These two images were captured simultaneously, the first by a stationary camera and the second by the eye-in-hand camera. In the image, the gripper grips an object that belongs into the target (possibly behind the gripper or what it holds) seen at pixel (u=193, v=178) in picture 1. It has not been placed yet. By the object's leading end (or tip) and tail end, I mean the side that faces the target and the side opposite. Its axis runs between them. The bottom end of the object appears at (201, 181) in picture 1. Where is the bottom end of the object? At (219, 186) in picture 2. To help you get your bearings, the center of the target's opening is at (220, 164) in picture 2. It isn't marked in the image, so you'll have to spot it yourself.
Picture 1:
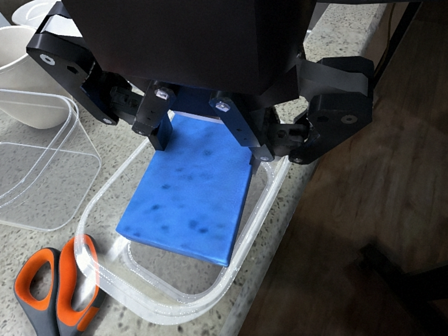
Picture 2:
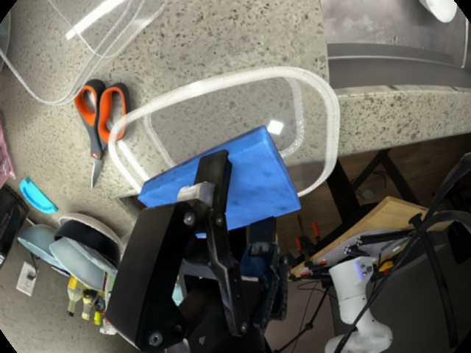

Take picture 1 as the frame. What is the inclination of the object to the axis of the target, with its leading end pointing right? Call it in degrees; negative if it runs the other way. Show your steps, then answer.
Leading end at (201, 181)
20 mm back along its center line: (197, 167)
If it were straight, that would be at (197, 167)
The difference has a component of 0.1 px left
At about 1.45 px/mm, that's 0.1 / 1.45 = 0.1 mm
Its tail end leans asin(0.1 / 20) = 0° that way
Answer: 0
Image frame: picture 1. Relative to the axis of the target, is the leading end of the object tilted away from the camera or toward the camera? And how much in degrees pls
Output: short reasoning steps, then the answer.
If it were straight, the object would be seen about 31° from end-on
It's seen about 31° from end-on
Its tail end leans 31 - 31 = 0°
Answer: 0°
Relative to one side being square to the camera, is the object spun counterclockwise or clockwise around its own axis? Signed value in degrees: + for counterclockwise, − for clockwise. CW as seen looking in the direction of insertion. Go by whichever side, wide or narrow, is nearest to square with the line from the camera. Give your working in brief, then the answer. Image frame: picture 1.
Across its leading end, its midline runs from (158, 172) to (248, 191)
Square to the camera, that would run from (155, 194) to (246, 169)
So it's rolled about 32° clockwise
Answer: -32
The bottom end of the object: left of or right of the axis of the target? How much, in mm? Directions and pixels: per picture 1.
right, 5.3 mm
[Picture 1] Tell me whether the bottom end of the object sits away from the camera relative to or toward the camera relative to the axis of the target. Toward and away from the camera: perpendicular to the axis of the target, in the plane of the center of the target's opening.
toward
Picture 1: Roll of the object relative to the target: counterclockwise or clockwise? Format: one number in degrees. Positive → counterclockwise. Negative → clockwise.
14
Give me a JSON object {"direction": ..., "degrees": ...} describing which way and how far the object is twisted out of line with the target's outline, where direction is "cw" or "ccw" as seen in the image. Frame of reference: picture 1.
{"direction": "ccw", "degrees": 14}
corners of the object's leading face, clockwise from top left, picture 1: (183, 121), (262, 135), (228, 268), (126, 239)
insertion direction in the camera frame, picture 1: [0.06, 0.55, 0.83]
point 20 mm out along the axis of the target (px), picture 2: (219, 182)
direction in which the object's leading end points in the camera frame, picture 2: [0.00, -0.71, 0.70]
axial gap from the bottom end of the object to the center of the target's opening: 11.7 mm
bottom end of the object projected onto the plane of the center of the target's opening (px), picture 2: (220, 176)
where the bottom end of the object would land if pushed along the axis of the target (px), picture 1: (203, 189)
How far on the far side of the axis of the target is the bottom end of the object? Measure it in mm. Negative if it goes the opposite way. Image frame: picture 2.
13.6
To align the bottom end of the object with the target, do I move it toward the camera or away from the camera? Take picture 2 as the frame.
toward
